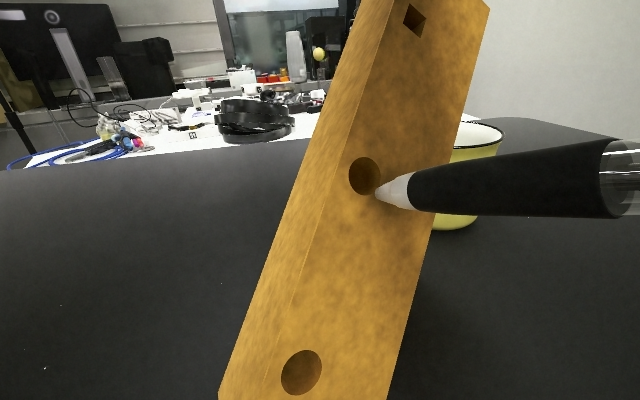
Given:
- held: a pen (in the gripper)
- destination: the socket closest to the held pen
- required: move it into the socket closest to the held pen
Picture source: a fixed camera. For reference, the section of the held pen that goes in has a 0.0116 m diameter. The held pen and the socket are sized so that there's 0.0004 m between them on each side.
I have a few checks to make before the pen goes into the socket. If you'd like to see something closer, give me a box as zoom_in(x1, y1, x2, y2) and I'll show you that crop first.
zoom_in(300, 80, 490, 270)
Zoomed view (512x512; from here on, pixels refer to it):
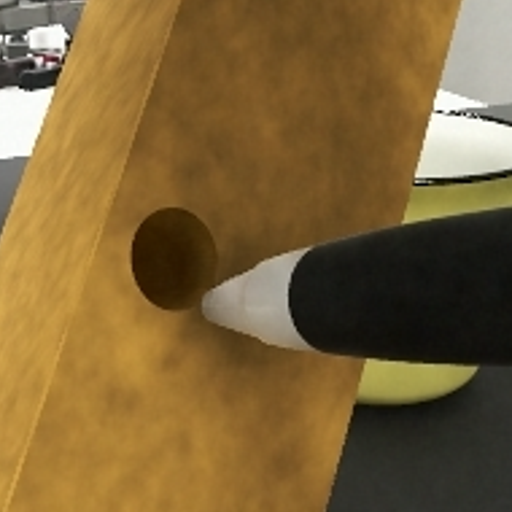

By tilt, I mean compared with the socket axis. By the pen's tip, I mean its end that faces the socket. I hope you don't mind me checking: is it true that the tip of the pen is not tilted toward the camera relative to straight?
Yes

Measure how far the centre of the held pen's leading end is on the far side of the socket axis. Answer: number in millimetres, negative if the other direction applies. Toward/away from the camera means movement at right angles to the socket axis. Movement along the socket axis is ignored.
4

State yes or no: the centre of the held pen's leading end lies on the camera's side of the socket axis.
no

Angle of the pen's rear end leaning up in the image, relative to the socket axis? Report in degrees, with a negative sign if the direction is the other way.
1

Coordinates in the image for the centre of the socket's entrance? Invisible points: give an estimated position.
[175, 259]

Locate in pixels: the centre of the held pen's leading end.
[213, 305]

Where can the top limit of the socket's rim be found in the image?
[170, 207]

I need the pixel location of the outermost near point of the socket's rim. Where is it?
[130, 263]

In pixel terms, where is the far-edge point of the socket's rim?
[217, 255]

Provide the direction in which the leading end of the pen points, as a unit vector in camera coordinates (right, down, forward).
[-0.39, 0.02, 0.92]

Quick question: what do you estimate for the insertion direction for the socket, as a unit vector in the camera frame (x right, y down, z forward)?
[-0.42, 0.01, 0.91]

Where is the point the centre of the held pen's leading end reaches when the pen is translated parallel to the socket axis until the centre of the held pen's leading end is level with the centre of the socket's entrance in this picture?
[209, 306]
